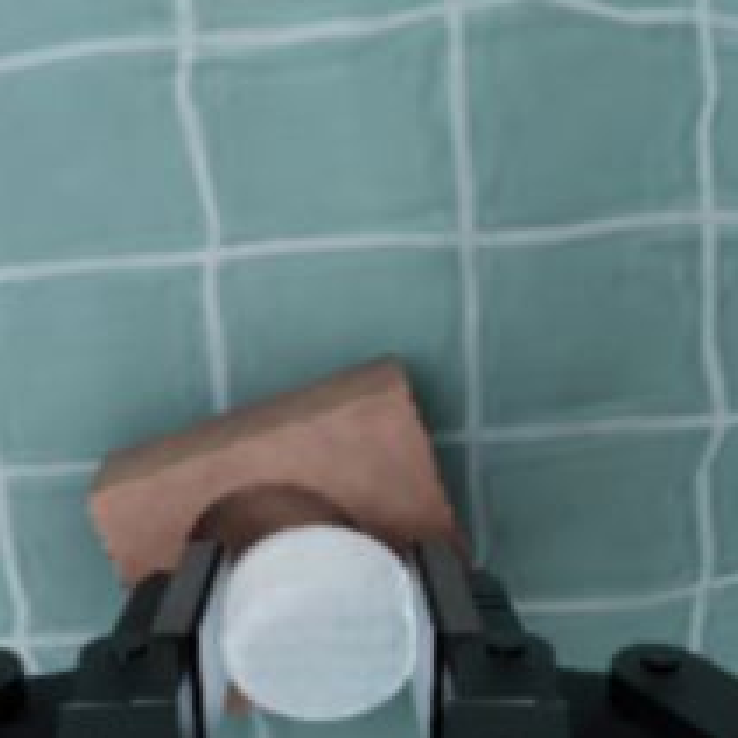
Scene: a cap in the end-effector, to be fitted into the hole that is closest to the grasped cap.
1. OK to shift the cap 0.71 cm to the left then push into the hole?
Not yet. Swing the cap's tail end 13° nearer to the camera, pivoting on its leading end. Then make that move, and slide it straight in.
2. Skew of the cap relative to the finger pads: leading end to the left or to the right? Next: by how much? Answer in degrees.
1° left
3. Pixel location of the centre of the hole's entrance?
[275, 570]
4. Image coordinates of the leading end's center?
[318, 599]
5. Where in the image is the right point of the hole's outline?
[370, 569]
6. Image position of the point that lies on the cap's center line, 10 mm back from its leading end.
[318, 641]
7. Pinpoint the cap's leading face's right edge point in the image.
[412, 598]
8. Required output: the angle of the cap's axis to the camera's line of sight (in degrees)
41
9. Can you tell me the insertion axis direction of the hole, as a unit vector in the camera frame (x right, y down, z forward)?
[-0.04, -0.27, 0.96]
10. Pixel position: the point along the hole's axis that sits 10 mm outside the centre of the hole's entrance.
[274, 596]
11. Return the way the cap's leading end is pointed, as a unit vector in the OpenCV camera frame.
[-0.02, -0.48, 0.88]
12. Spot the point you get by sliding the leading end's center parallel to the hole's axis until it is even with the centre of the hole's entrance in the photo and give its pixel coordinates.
[316, 569]
